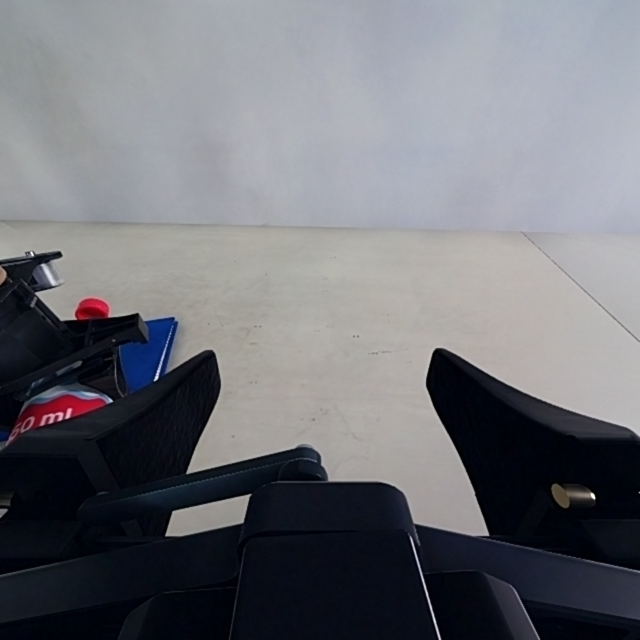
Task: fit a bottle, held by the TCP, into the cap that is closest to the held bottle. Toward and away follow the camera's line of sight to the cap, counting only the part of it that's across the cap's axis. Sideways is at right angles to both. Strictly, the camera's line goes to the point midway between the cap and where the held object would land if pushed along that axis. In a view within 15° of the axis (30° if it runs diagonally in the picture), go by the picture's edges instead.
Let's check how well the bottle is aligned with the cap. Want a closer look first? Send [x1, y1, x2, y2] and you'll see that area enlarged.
[50, 260, 150, 360]
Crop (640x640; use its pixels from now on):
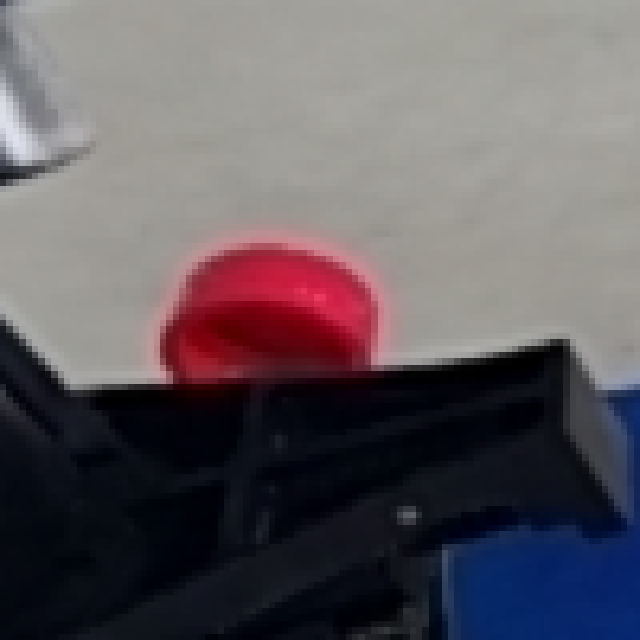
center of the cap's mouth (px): (267, 359)
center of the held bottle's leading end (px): (291, 413)
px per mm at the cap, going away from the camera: 3.7
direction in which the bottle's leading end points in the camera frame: [-0.42, -0.59, 0.69]
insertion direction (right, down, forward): [-0.35, -0.69, 0.63]
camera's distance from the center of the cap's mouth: 43.4 cm
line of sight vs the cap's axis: 45°
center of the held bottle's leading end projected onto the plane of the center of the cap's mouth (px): (303, 366)
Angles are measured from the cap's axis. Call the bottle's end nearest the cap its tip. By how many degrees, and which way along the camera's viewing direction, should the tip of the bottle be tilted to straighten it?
8° toward the camera
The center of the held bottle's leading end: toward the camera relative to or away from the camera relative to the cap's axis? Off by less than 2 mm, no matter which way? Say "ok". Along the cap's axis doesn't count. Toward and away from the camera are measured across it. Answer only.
ok
